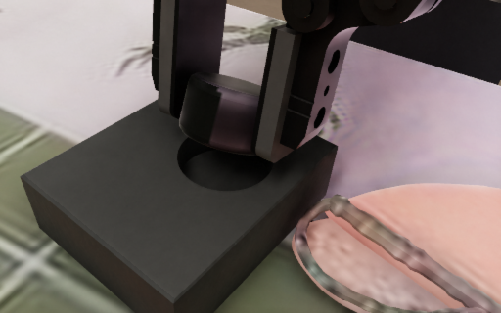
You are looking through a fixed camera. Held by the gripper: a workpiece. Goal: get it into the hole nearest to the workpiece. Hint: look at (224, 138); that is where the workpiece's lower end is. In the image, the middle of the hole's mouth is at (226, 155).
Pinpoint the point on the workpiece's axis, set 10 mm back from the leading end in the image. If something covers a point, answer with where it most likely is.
(232, 108)
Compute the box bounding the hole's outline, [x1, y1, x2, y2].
[177, 126, 274, 190]
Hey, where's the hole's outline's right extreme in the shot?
(274, 157)
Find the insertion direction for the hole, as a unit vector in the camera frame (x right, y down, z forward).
[-0.06, 0.74, 0.67]
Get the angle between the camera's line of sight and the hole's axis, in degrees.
48.1
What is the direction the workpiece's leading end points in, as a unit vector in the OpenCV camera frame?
[-0.26, 0.92, 0.29]
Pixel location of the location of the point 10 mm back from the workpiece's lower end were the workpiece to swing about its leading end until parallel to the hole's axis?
(225, 113)
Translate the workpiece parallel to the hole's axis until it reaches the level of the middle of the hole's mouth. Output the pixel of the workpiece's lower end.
(224, 154)
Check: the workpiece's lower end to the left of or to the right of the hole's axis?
left
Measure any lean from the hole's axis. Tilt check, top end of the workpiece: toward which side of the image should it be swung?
Left
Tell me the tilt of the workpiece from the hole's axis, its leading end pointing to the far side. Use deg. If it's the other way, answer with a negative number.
-23.6
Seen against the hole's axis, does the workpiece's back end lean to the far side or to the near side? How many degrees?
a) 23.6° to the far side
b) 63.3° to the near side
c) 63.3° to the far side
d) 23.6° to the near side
a
